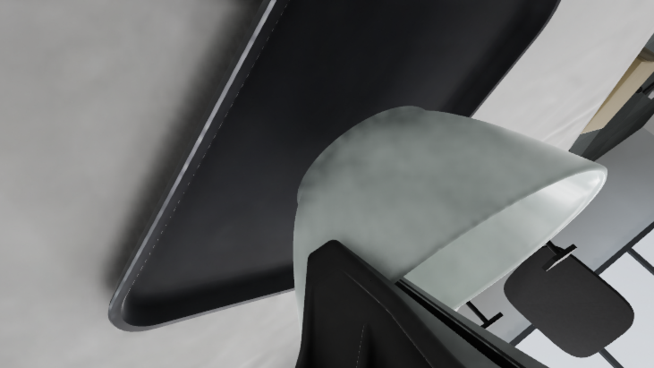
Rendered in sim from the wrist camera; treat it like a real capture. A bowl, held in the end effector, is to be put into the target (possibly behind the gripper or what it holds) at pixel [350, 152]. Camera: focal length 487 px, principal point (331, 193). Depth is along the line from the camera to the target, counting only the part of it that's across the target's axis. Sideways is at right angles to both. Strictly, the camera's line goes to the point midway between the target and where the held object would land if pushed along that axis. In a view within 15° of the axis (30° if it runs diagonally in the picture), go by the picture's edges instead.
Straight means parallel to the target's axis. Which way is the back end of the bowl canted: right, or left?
It's canted left.
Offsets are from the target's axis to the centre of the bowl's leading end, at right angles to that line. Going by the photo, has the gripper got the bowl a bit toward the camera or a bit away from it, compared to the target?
A bit toward the camera, 6.8 mm.
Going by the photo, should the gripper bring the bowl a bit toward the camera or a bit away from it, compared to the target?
A bit away from the camera, 6.8 mm.
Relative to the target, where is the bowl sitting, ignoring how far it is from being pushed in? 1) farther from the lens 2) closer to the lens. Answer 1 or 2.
2
